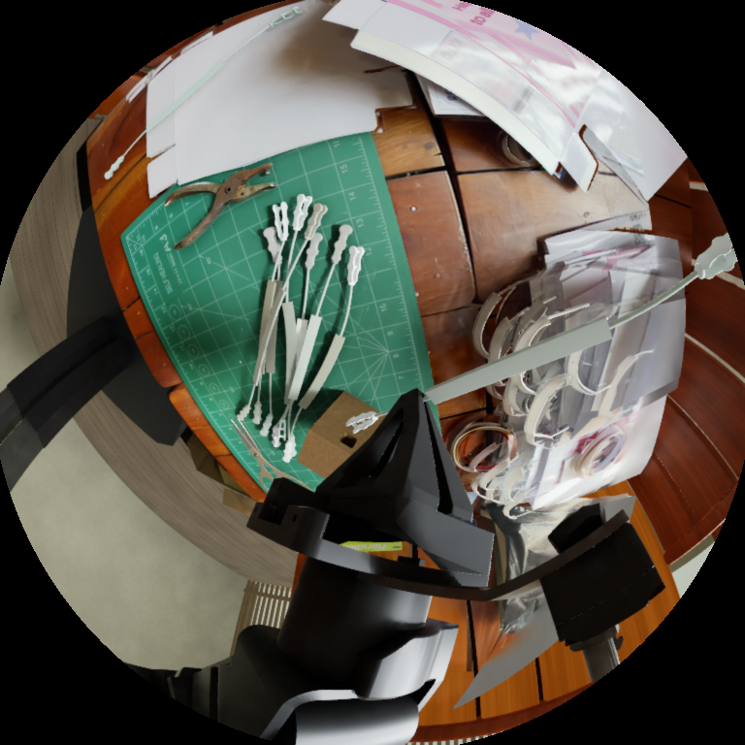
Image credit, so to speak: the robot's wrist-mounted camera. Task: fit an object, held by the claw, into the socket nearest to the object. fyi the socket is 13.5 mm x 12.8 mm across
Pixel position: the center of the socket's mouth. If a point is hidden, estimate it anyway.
(348, 440)

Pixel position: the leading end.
(351, 425)

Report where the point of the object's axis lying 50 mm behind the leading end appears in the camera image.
(391, 410)

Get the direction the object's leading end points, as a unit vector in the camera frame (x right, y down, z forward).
[-0.56, 0.35, 0.75]

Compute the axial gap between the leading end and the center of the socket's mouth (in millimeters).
23.9 mm

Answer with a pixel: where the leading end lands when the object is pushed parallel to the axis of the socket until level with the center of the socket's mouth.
(341, 444)

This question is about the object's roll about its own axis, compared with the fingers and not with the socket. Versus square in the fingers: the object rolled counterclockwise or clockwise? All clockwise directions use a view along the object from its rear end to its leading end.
clockwise

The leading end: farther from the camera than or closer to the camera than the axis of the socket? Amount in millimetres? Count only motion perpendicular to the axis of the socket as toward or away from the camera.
closer, 8.6 mm

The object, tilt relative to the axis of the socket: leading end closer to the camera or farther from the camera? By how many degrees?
farther, 22.7°

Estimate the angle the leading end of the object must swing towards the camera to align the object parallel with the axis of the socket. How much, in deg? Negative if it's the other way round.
22.7

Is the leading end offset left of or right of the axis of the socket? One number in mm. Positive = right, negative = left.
-3.5

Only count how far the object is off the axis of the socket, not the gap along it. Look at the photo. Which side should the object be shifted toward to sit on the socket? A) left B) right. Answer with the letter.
B

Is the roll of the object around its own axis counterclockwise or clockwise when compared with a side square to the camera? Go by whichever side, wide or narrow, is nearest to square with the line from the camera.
counterclockwise
